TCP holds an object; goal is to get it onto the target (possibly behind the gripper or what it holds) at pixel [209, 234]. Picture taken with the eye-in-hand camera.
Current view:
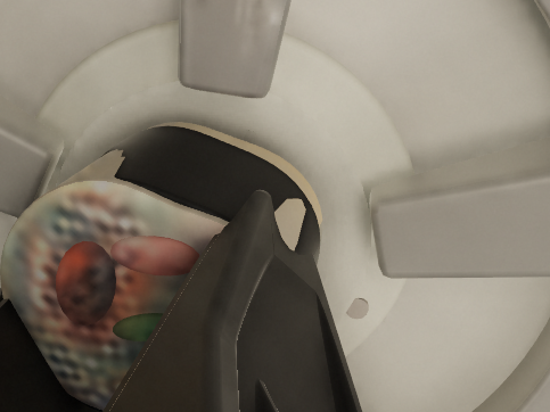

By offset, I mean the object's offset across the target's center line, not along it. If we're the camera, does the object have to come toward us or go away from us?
away from us

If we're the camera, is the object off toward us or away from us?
toward us

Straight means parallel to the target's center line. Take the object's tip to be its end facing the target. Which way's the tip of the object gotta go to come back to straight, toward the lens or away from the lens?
Away

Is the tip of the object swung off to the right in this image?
Yes.
